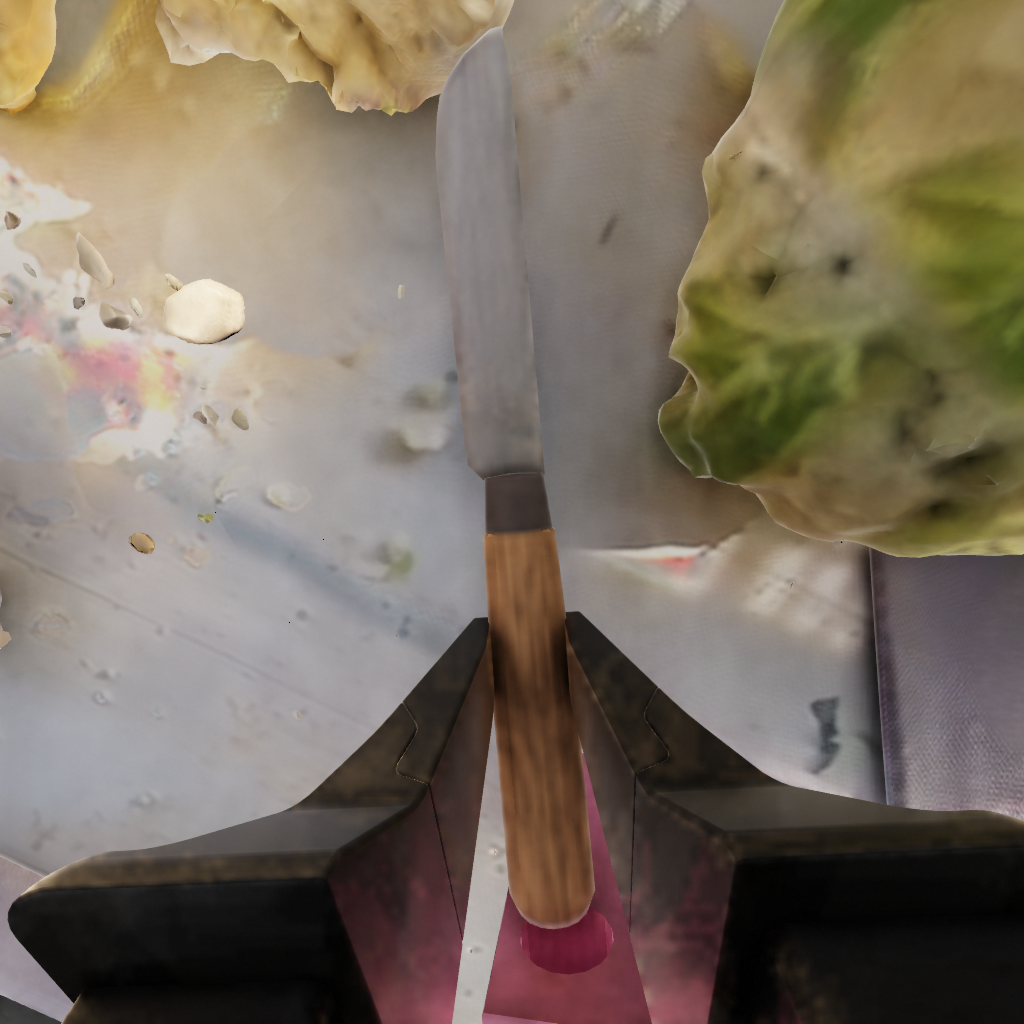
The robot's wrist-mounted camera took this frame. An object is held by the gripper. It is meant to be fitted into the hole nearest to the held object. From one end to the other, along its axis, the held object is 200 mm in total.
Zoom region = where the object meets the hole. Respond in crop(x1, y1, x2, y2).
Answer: crop(320, 504, 840, 1024)
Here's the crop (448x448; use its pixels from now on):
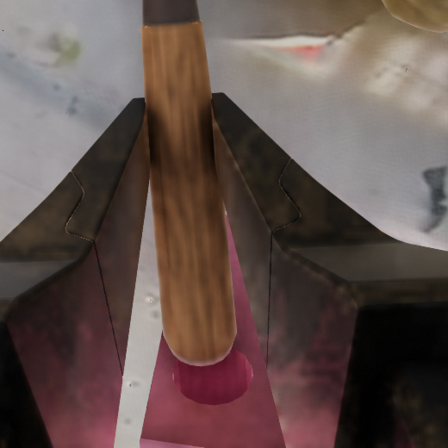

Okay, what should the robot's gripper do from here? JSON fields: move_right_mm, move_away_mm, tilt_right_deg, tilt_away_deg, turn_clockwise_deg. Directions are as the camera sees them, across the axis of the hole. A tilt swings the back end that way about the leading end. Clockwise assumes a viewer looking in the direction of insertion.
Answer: {"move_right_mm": 2.5, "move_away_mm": -4.9, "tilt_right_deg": 0, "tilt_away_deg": 1, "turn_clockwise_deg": 0}

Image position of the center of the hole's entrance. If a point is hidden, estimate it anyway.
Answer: (212, 371)

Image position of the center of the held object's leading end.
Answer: (201, 345)

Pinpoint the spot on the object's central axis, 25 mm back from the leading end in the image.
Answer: (193, 266)

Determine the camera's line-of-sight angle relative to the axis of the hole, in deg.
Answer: 41

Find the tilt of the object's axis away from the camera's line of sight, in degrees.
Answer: 43

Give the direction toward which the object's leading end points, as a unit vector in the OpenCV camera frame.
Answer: [0.10, 0.99, 0.10]

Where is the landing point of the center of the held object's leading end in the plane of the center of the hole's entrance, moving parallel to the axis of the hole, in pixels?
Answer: (202, 355)
